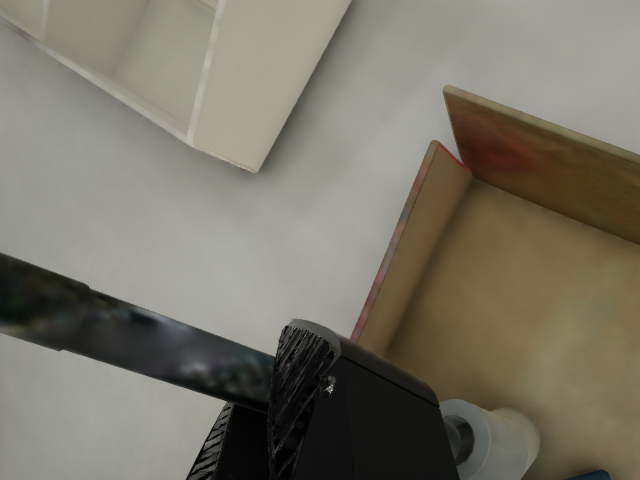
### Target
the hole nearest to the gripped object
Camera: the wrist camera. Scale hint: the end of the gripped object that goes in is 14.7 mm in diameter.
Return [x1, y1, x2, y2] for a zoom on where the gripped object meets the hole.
[380, 360, 500, 480]
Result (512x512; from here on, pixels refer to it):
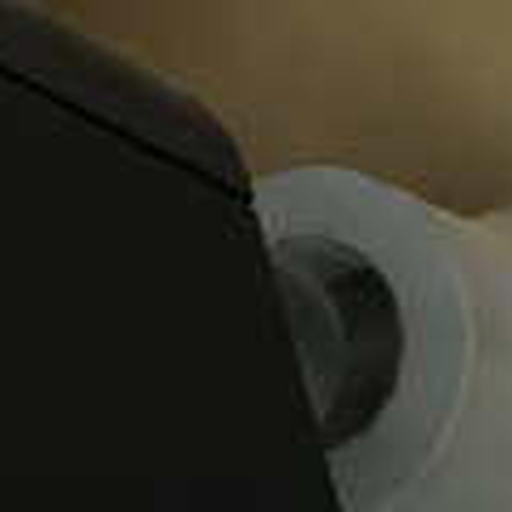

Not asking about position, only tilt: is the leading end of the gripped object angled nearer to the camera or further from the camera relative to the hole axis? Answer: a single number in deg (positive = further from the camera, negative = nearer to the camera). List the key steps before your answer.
Leading end at [288, 366]
10 mm back along its center line: [191, 333]
If it were straight, that would be at [219, 342]
The difference has a component of 32.1 px further from the camera
At about 12.4 px/mm, that's 32.1 / 12.4 = 2.6 mm
Its rear end leans asin(2.6 / 10) = 15° that way, so its leading end points nearer to the camera
So: -15
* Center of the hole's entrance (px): [304, 342]
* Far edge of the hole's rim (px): [214, 312]
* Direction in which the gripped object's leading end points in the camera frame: [0.78, 0.38, 0.49]
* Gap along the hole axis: 1.6 mm
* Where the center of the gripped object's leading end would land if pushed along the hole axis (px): [299, 370]
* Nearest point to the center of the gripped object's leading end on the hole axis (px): [293, 339]
